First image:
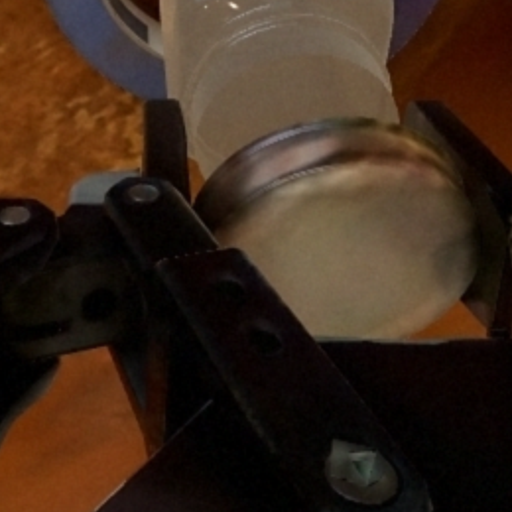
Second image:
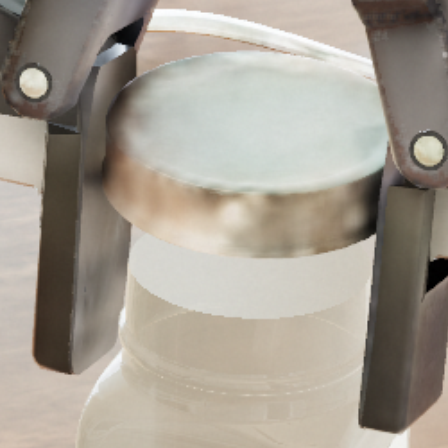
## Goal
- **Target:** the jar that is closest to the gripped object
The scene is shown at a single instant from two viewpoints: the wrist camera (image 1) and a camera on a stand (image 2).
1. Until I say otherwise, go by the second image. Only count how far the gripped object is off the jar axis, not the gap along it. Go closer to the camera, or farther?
Farther.
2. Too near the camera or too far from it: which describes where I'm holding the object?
Too near the camera.
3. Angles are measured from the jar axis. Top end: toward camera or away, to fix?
away
